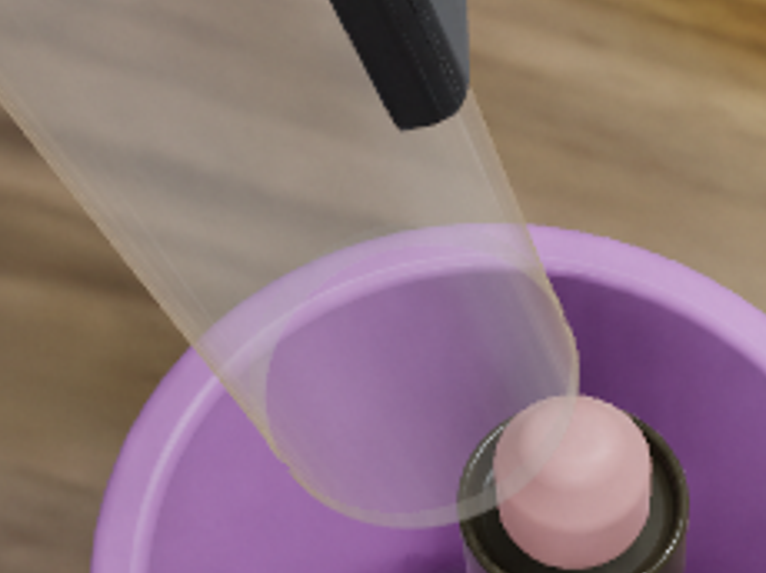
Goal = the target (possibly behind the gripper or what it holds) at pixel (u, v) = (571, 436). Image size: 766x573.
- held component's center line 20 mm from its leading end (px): x=325, y=227
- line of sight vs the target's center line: 26°
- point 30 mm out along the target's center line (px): x=553, y=177
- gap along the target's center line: 1.7 mm
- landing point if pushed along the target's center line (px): x=425, y=397
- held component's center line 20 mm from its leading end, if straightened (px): x=385, y=213
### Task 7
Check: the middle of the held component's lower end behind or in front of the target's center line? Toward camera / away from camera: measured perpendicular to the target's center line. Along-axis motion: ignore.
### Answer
behind
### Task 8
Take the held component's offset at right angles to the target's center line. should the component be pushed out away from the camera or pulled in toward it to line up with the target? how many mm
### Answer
pulled in toward the camera, 3.4 mm
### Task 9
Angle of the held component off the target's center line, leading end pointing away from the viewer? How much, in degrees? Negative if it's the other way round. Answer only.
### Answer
1
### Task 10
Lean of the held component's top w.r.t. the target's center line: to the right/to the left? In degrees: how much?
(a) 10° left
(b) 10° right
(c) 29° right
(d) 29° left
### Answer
a
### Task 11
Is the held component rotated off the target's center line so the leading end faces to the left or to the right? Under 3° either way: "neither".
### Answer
right
